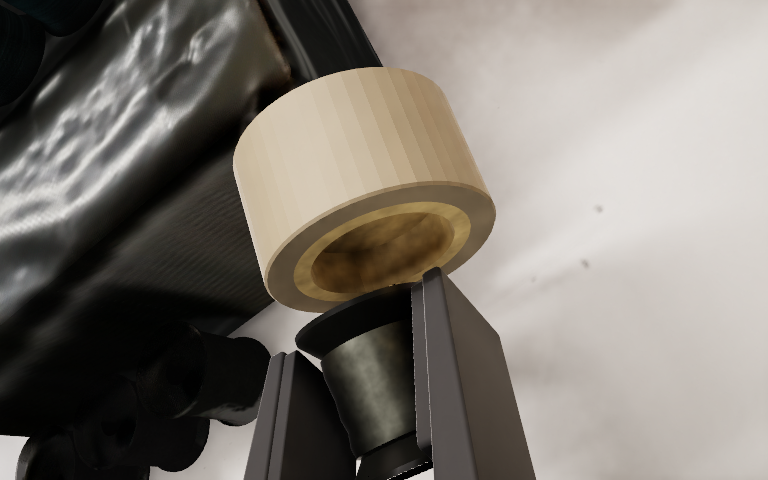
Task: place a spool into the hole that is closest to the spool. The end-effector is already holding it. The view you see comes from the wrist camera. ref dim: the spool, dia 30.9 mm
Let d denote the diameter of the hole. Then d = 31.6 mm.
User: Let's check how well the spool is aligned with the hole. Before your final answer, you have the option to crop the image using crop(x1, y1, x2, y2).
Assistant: crop(100, 20, 560, 480)
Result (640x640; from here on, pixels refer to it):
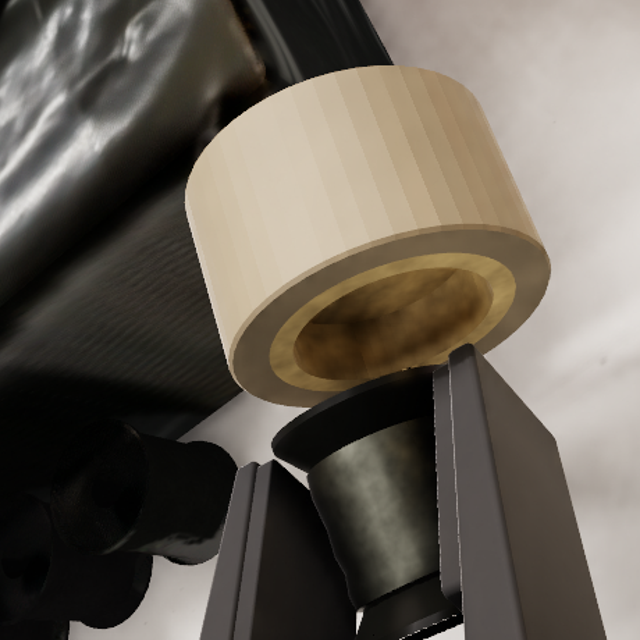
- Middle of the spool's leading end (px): [366, 410]
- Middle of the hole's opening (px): [394, 327]
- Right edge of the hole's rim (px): [493, 293]
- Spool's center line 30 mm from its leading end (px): [441, 596]
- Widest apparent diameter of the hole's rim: 210 px
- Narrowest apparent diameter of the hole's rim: 93 px
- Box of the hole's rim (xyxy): [292, 267, 493, 380]
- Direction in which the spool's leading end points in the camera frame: [-0.37, -0.87, 0.31]
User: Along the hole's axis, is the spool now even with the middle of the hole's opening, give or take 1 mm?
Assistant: No
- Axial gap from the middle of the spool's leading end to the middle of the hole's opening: 7.8 mm
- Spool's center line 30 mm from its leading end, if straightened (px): [427, 596]
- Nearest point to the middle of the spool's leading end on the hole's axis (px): [410, 372]
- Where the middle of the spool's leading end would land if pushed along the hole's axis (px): [351, 367]
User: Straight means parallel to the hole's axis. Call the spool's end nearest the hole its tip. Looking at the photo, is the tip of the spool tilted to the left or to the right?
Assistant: To the left.
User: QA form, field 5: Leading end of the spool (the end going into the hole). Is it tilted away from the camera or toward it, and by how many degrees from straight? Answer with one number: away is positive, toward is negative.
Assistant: -9°
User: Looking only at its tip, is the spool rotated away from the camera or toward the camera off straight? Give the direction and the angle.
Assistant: Toward the camera, 9°
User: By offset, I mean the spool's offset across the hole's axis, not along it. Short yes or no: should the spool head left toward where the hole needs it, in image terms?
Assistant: No
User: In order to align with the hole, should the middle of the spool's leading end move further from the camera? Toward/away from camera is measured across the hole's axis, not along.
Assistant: No
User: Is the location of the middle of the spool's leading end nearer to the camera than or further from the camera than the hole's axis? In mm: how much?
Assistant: Further, 8.3 mm
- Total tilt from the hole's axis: 9°
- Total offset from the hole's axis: 11.7 mm
